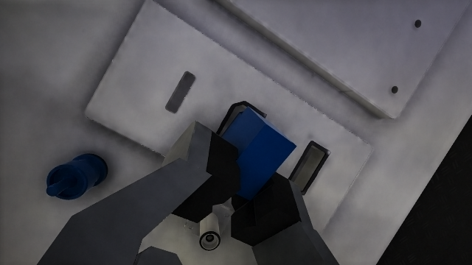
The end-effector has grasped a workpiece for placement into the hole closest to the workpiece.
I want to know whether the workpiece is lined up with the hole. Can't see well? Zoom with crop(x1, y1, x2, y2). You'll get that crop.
crop(190, 80, 290, 180)
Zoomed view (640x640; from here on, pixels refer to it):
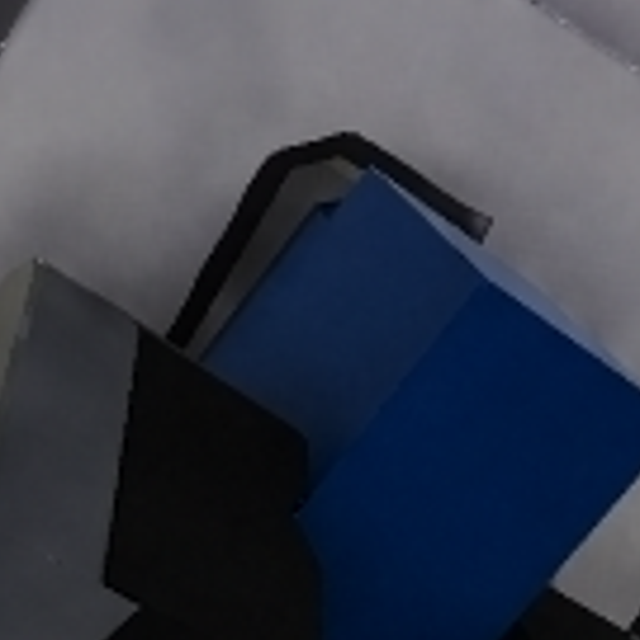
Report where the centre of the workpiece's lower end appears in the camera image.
[303, 319]
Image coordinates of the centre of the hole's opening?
[310, 314]
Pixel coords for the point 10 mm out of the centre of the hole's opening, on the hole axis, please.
[339, 335]
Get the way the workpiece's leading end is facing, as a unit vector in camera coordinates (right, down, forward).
[-0.20, -0.37, 0.91]
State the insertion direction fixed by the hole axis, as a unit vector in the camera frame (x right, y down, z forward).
[-0.16, -0.14, 0.98]
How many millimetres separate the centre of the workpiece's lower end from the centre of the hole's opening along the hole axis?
Can't tell exactly from nearly end-on: probably 0 to 10 mm. A side view would help.
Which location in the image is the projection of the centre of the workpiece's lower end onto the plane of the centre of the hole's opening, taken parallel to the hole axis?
[291, 310]
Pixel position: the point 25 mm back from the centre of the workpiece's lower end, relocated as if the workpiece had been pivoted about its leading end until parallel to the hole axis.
[398, 392]
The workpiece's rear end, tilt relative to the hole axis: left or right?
right
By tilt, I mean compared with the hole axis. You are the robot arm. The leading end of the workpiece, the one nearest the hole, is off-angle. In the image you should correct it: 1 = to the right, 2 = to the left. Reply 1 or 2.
1
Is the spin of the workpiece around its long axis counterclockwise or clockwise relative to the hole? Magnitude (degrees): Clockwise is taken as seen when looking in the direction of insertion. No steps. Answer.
clockwise, 4.3°
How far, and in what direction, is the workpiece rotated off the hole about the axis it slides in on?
4.3 degrees clockwise
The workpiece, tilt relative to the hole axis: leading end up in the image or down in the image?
up
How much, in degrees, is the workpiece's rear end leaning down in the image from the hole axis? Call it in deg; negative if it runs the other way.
14.0
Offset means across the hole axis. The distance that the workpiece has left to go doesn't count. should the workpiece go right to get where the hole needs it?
yes
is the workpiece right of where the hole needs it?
no
